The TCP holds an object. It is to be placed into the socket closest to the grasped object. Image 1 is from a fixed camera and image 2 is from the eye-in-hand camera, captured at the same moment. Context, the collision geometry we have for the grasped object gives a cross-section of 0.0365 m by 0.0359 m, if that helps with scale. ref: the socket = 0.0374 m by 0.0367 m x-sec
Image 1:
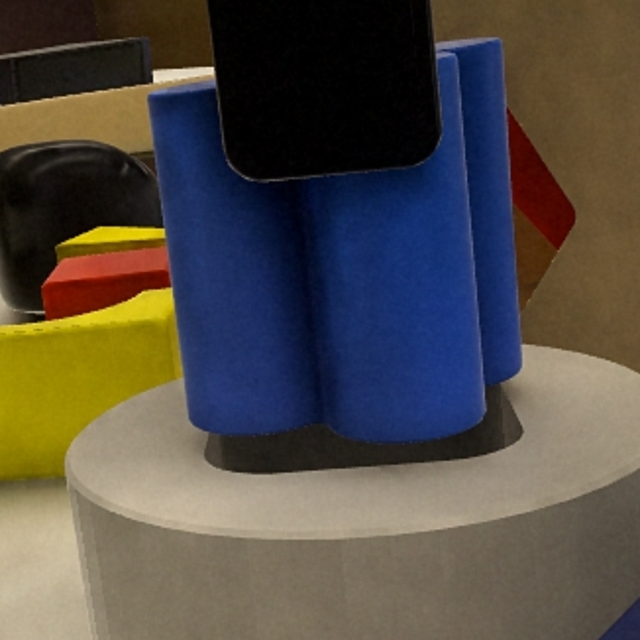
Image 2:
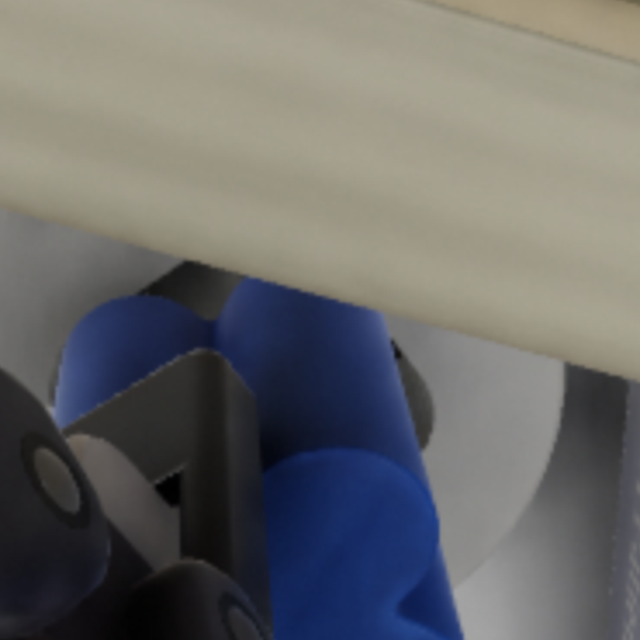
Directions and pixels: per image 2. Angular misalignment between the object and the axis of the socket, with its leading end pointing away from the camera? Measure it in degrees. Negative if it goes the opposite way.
-1
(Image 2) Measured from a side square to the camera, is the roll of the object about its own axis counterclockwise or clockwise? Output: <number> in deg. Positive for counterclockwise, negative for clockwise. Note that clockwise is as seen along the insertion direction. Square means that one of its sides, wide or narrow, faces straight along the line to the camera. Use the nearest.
11
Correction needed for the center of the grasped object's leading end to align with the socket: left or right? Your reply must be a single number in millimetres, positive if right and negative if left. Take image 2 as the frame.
-0.1
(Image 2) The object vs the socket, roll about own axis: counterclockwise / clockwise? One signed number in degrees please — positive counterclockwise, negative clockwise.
-22
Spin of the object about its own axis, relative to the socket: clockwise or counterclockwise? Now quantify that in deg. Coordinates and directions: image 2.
Clockwise, 22°
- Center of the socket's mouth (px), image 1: (357,417)
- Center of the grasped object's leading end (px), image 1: (357,391)
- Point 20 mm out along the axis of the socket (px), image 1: (341,260)
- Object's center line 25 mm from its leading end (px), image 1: (337,192)
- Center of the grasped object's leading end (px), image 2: (242,416)
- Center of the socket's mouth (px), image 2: (241,405)
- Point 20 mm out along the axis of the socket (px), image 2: (244,497)
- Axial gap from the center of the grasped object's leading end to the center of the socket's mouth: 3.3 mm
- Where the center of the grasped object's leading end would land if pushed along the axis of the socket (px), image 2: (242,402)
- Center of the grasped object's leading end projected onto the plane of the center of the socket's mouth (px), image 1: (360,416)
